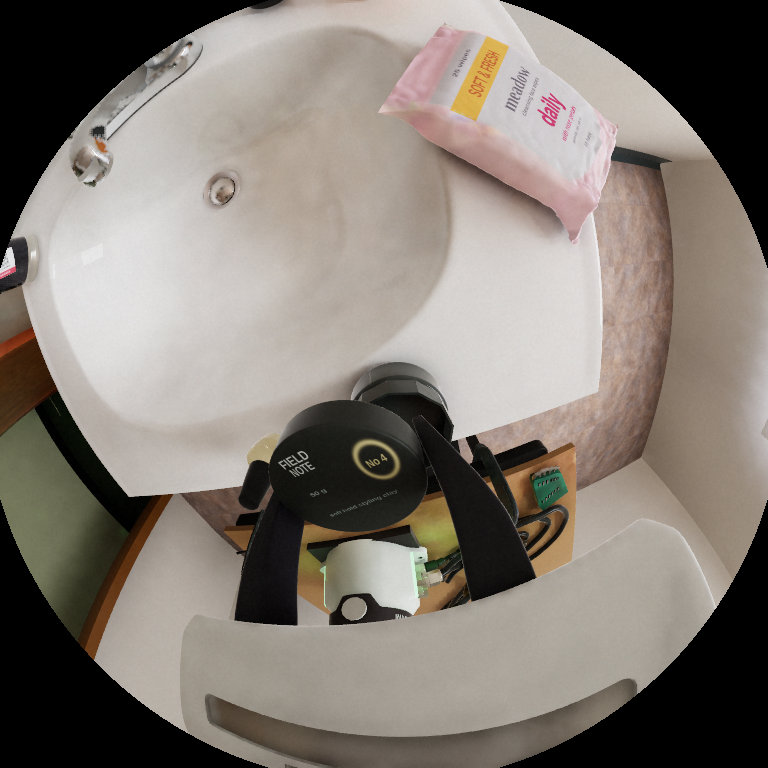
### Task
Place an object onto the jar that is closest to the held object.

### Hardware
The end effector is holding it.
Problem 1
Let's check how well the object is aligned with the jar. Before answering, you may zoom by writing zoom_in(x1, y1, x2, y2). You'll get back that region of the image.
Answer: zoom_in(180, 280, 540, 640)
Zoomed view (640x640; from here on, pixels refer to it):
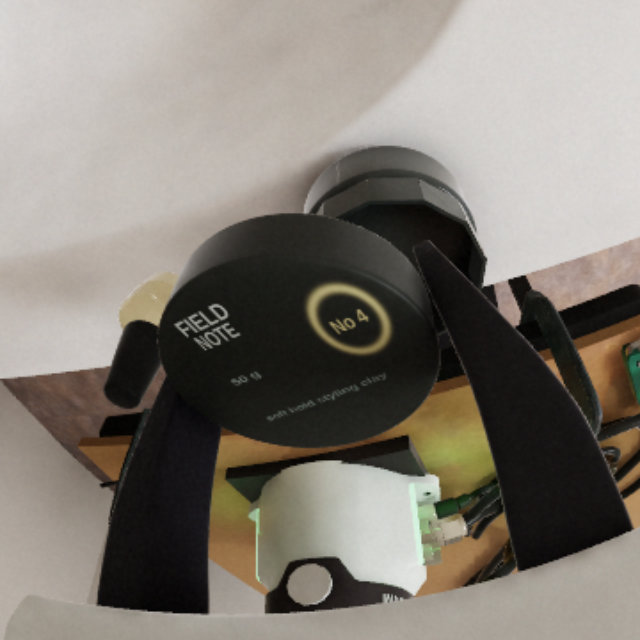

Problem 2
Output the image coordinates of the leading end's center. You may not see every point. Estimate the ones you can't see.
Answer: (301, 322)

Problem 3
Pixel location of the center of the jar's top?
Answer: (392, 282)

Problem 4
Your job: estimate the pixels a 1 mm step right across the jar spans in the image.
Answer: 2.9

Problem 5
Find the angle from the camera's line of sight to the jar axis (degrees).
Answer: 38

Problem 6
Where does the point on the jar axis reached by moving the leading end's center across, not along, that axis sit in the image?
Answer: (400, 344)

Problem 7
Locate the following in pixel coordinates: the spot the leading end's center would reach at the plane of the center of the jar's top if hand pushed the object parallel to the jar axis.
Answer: (308, 261)

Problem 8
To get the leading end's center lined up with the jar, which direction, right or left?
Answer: Right

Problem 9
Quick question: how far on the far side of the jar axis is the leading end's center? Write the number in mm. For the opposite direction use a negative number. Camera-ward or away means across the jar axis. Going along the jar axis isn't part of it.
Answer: -9.6

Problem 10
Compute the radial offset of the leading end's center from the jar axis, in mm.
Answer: 30.1
